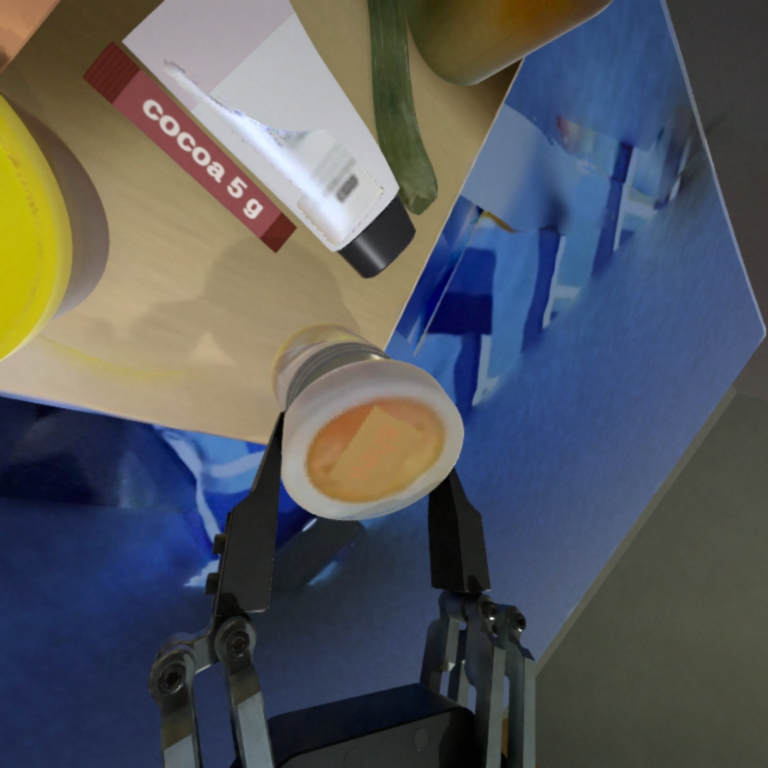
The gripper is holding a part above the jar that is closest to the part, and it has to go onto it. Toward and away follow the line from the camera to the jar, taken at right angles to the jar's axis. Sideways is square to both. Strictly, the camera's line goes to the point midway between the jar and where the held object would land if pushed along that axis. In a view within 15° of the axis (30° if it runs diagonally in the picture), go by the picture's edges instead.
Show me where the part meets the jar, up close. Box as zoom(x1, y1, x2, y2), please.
zoom(210, 270, 490, 550)
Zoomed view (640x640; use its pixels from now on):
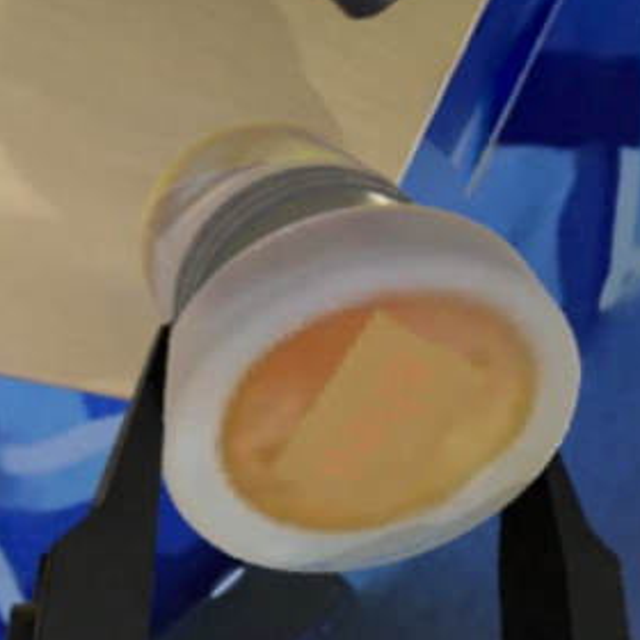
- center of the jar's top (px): [331, 321]
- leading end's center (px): [363, 373]
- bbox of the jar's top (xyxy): [186, 183, 455, 443]
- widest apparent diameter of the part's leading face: 396 px
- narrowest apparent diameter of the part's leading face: 287 px
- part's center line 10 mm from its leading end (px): [377, 413]
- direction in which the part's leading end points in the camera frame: [-0.27, -0.54, 0.80]
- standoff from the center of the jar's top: 29.5 mm

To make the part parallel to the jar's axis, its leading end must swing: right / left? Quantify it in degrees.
13.6 degrees left

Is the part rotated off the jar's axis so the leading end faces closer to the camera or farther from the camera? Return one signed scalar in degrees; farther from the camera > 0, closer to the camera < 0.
-3.3

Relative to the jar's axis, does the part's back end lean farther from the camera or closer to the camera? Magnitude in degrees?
3.3 degrees farther

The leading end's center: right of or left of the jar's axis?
left

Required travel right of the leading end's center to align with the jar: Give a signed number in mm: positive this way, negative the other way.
1.7

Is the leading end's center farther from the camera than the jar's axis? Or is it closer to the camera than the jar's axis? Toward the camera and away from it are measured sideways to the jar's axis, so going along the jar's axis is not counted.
closer
